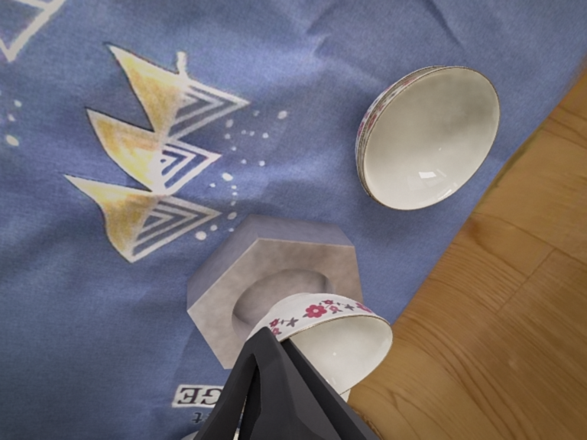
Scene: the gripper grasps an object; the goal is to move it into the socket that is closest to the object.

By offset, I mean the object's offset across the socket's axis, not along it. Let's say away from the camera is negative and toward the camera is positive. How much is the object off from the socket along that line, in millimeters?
+32.5 mm
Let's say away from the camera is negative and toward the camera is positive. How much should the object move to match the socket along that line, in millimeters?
-32.5 mm
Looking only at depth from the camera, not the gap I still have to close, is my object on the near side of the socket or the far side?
It's on the near side.
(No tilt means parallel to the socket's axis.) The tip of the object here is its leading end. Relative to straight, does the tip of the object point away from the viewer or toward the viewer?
toward
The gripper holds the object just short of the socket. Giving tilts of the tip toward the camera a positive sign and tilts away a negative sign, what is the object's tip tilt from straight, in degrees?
+8.3°
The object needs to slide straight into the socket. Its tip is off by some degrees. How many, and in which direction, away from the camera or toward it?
8.3 degrees, toward the camera.
